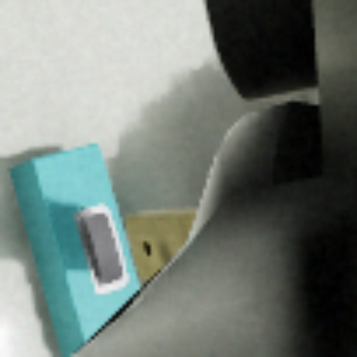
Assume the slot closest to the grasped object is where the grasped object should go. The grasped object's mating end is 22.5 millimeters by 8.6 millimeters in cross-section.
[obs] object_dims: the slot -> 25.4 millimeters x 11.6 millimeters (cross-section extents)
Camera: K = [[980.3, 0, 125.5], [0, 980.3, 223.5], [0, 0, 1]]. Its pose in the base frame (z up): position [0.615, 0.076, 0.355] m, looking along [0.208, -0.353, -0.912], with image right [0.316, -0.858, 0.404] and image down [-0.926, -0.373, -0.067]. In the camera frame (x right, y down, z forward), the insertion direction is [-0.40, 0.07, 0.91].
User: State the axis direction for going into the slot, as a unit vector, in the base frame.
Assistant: [0.00, 0.00, -1.00]
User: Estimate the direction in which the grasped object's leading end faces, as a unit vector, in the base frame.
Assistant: [0.05, 0.02, -1.00]
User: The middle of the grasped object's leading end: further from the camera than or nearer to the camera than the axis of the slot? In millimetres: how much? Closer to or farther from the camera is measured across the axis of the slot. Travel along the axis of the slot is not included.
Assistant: further, 1.5 mm
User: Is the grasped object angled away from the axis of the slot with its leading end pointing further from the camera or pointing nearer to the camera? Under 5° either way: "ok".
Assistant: ok
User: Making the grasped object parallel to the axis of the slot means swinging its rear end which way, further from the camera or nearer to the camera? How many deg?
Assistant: 0°
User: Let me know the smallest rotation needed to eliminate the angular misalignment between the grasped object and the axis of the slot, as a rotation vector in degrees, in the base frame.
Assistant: [-1, 3, 0]
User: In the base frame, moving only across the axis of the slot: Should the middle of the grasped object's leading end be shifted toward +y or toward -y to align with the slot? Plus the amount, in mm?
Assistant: +y, 1.4 mm
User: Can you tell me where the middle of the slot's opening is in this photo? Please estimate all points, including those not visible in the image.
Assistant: (102, 248)
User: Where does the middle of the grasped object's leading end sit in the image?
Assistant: (140, 244)
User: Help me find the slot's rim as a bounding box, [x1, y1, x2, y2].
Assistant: [80, 212, 122, 285]
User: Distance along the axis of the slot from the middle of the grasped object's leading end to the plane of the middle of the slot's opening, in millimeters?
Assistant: Hard to tell at this size: roughly 0 to 37 mm. A closer look would settle it.
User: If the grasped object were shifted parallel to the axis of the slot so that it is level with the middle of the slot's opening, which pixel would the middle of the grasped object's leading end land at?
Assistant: (106, 248)
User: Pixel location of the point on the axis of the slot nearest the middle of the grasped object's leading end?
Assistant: (136, 245)
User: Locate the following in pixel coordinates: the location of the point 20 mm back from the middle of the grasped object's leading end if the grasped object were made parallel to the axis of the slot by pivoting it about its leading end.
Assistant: (166, 241)
